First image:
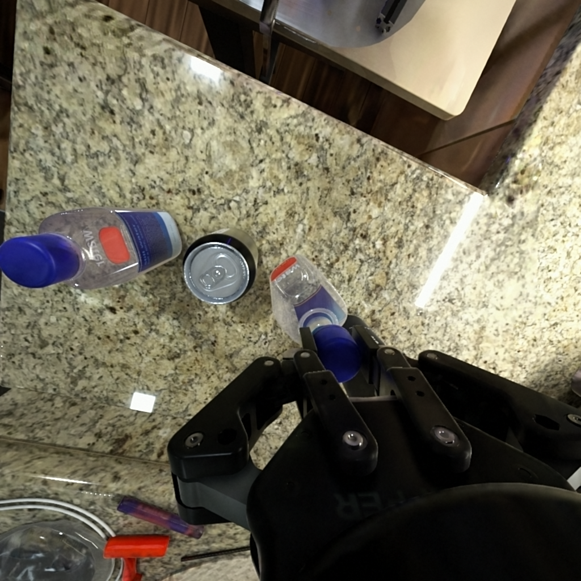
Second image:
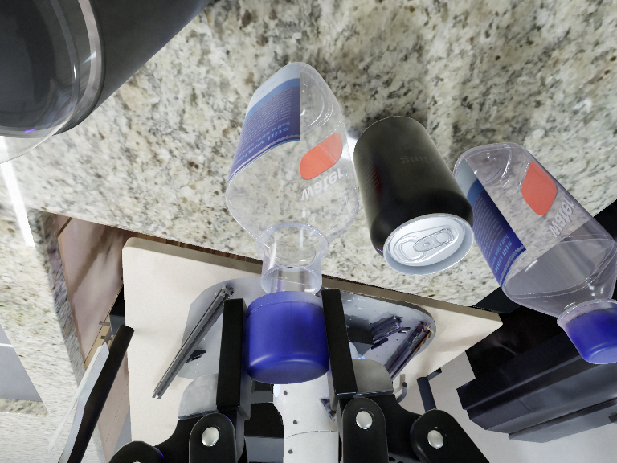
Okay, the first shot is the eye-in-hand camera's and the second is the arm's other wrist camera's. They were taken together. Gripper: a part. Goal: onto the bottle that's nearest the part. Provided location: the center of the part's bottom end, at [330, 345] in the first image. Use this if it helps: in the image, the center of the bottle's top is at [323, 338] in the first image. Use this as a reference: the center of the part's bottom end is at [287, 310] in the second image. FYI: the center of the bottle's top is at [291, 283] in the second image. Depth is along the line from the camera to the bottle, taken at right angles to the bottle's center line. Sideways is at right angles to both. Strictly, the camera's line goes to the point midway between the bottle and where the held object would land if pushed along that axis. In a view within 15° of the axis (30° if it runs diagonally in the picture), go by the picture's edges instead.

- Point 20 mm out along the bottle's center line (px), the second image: [290, 328]
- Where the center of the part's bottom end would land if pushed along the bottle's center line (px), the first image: [326, 337]
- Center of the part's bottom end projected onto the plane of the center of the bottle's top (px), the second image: [287, 285]
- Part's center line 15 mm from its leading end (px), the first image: [335, 355]
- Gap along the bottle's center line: 12 mm

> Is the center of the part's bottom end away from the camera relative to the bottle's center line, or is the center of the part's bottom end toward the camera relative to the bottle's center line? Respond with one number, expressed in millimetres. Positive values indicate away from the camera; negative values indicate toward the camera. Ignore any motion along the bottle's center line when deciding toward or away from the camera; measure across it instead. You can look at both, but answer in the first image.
-1

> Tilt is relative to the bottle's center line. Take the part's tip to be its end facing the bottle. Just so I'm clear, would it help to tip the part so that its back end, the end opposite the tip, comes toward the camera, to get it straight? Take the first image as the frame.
No
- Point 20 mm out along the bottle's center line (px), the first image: [331, 353]
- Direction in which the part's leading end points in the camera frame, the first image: [-0.05, -0.22, 0.97]
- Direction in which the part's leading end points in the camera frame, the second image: [-0.07, -0.76, 0.65]
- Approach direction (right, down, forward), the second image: [-0.02, -0.70, 0.71]

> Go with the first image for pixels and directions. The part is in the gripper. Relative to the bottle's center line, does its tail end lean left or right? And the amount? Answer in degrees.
Left, 1 degree

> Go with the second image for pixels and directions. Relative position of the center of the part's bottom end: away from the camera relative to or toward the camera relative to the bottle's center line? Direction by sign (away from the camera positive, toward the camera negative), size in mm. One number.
+1

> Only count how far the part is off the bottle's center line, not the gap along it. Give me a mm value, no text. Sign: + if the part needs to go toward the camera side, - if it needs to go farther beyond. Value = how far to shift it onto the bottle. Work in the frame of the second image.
1

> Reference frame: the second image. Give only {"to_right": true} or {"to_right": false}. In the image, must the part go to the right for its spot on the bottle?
{"to_right": true}
